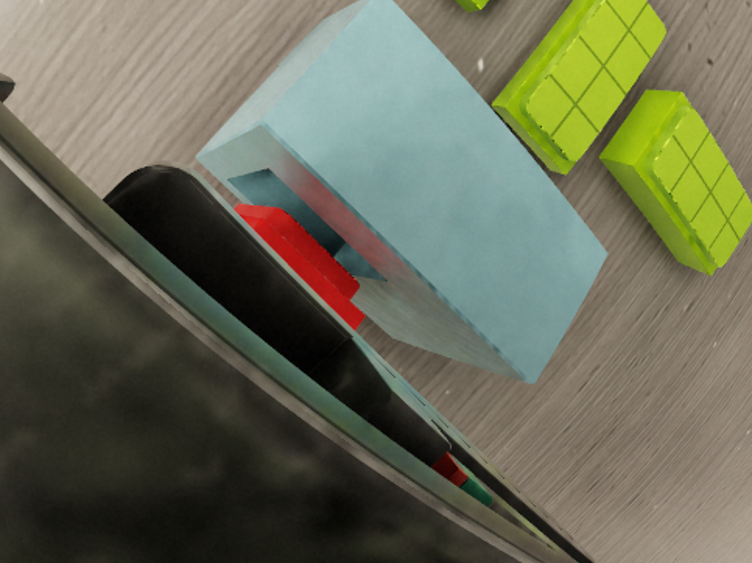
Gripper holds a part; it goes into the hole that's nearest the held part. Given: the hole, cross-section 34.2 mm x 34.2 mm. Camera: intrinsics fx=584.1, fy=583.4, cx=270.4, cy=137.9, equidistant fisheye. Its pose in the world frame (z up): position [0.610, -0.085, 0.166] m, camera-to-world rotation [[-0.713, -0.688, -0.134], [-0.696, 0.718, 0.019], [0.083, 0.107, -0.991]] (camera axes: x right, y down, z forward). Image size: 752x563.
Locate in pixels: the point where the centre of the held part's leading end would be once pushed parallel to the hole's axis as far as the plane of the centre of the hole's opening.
(305, 233)

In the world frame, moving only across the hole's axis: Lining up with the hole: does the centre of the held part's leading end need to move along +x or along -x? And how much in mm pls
2 mm +x

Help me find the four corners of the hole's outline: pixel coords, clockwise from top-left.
(226, 179), (268, 168), (389, 282), (323, 269)

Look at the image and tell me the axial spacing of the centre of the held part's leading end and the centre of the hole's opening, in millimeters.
3

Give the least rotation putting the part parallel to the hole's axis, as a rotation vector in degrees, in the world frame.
[-2, 0, 0]

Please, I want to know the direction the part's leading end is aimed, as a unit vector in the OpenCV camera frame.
[0.62, -0.71, 0.33]

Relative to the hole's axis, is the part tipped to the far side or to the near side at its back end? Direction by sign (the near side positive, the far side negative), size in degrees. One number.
2

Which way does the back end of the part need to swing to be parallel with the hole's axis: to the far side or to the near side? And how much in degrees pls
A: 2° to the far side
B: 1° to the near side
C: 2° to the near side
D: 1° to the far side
A

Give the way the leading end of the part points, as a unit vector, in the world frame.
[0.00, -0.94, -0.35]

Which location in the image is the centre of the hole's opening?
(300, 226)

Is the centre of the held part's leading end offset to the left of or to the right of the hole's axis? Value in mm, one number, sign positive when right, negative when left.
2

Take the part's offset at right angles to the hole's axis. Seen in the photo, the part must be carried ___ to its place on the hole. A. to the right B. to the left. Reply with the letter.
B

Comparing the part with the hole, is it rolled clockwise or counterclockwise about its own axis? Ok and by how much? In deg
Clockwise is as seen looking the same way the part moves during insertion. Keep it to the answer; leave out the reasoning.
7° clockwise

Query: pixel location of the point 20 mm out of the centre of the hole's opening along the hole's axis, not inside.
(242, 296)

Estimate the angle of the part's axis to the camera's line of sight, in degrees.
77

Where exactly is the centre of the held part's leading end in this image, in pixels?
(297, 243)

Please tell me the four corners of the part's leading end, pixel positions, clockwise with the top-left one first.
(235, 201), (283, 206), (366, 288), (308, 271)
